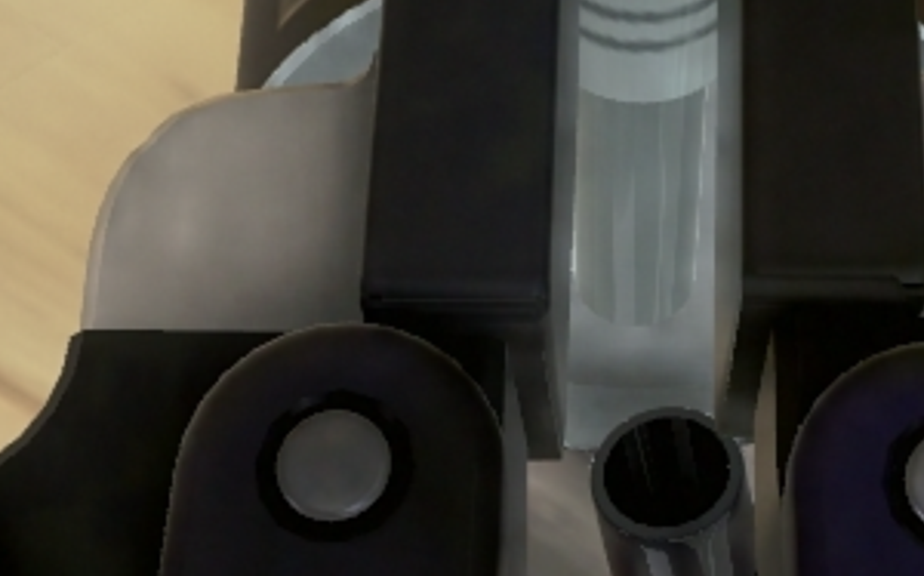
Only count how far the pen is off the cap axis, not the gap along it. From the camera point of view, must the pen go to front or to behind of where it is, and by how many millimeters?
To front, 2.8 mm

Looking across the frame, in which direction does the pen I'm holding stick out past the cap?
To the right.

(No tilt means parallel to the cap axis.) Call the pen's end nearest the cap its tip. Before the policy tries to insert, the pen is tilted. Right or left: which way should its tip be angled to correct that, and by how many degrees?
Right, 8 degrees

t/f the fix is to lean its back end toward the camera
false

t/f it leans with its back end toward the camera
true
